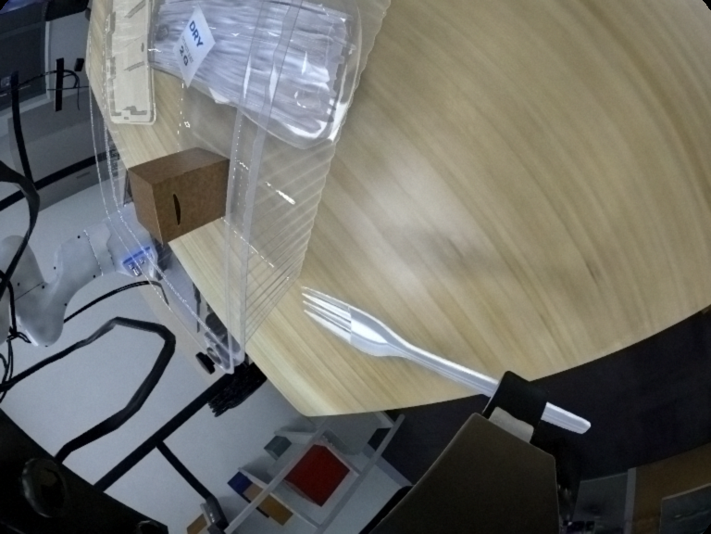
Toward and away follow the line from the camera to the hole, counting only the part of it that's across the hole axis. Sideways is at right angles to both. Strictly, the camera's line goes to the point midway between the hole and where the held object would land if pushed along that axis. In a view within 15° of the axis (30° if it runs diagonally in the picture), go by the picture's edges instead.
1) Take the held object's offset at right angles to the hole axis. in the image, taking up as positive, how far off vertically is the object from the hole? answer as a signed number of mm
-2.9 mm
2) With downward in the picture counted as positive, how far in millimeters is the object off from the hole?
+2.9 mm
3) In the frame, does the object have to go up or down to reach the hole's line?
It has to go up in the frame.
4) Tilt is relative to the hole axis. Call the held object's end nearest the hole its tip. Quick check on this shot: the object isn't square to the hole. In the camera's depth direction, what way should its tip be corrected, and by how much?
Toward the camera, 11°
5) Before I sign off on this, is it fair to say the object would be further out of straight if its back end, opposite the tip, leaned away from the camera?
No
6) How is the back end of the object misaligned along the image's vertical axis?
Tilted up
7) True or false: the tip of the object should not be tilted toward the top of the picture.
False
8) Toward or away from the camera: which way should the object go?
Toward the camera
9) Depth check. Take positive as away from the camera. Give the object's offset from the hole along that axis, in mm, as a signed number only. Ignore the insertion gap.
+16.4
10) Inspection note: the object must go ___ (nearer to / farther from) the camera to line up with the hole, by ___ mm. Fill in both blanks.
Nearer to, 16.4 mm
